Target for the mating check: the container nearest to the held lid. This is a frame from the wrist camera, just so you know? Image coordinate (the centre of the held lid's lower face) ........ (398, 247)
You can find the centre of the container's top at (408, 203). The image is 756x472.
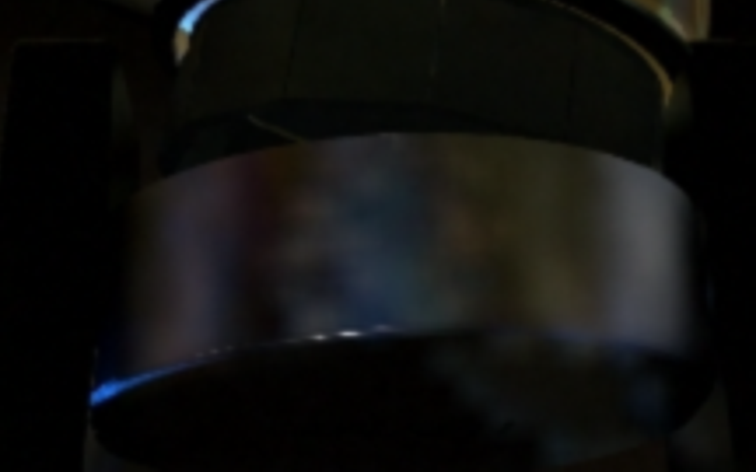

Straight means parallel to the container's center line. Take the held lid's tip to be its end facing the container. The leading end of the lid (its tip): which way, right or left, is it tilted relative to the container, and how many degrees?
Left, 10.0°
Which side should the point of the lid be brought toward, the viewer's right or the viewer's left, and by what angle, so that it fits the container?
The viewer's right, 10.0°
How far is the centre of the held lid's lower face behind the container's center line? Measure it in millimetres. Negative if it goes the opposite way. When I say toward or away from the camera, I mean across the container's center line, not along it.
-1.9
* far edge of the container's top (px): (396, 280)
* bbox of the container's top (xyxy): [159, 98, 657, 286]
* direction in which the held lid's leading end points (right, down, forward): [-0.06, -0.87, 0.50]
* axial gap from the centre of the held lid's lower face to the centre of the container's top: 4.1 mm
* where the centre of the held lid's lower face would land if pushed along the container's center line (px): (406, 194)
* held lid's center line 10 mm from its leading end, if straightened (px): (378, 385)
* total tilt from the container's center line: 10.0°
